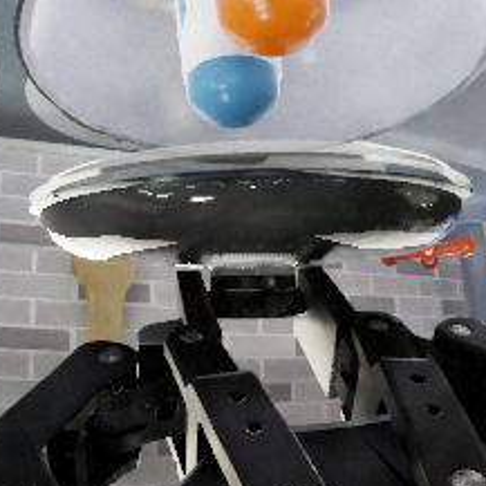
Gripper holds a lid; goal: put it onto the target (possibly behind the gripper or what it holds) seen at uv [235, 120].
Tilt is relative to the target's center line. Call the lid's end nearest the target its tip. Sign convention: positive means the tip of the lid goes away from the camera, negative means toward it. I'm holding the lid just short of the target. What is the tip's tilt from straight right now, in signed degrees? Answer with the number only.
-11

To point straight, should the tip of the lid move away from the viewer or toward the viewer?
away

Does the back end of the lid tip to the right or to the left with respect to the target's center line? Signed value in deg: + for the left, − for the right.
1

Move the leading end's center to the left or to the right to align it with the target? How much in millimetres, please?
2.8 mm left

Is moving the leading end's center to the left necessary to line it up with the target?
Yes
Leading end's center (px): (250, 191)
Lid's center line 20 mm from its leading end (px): (252, 262)
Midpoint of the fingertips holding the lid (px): (247, 299)
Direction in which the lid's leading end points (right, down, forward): [-0.01, -1.00, 0.08]
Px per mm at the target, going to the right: 3.4
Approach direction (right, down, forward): [0.00, -0.96, 0.27]
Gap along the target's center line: 21.4 mm
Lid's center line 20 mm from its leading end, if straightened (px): (254, 260)
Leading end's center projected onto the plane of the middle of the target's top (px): (245, 123)
